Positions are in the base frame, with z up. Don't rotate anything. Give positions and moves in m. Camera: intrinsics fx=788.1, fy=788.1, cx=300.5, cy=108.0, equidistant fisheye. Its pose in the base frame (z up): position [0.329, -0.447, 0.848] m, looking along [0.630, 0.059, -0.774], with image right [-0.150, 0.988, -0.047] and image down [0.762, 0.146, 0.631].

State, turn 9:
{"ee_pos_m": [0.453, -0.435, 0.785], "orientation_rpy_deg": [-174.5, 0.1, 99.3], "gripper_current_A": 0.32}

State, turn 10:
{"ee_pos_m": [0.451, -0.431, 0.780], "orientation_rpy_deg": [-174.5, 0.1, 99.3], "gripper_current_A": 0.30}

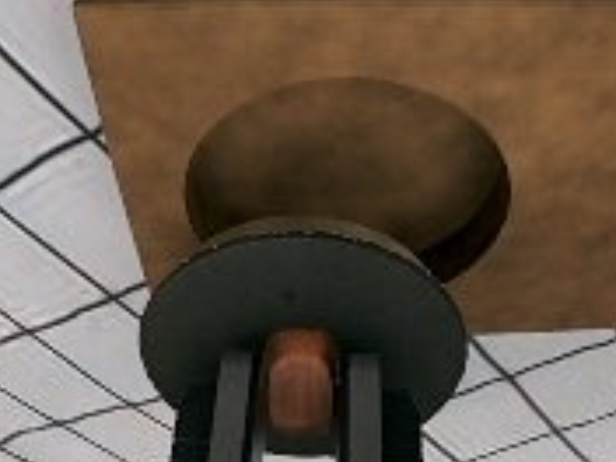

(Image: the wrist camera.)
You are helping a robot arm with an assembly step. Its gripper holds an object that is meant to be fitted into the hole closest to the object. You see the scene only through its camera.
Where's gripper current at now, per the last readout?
0.30 A
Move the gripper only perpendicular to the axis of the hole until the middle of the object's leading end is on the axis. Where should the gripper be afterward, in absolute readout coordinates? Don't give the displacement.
[0.433, -0.426, 0.780]
